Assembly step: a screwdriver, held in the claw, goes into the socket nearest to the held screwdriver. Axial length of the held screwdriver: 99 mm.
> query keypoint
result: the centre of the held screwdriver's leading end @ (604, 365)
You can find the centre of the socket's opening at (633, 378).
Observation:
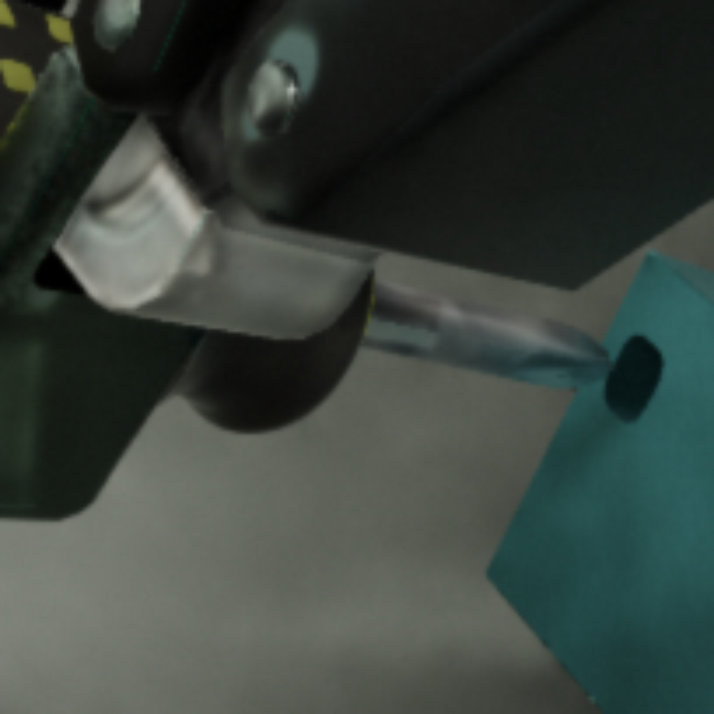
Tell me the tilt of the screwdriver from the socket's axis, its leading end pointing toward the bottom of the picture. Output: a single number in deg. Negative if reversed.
-4

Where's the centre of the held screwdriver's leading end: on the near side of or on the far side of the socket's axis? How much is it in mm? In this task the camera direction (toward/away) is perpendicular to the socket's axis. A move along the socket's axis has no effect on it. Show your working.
Leading end at (604, 365), socket at (633, 378)
Gap along the axis ≈ 3.1 mm
Pushed straight in, it lands at (630, 374)
Its miss has a component of 4.2 px to the far side
Scale that way ≈ 6.16 px/mm
Offset = 4.2 / 6.16 = 0.7 mm
Answer: 0.7 mm to the far side

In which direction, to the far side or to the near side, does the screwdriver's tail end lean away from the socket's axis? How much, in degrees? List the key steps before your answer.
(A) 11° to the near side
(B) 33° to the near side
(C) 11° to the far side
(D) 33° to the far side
If it were straight, the screwdriver would be seen about 55° from end-on
It's seen about 44° from end-on
Its tail end leans 55 - 44 = 11° to the near side, so its leading end points to the far side
Answer: A

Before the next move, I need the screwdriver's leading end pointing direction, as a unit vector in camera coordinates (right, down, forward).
[0.72, 0.19, 0.67]

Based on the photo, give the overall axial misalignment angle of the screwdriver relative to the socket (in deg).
12
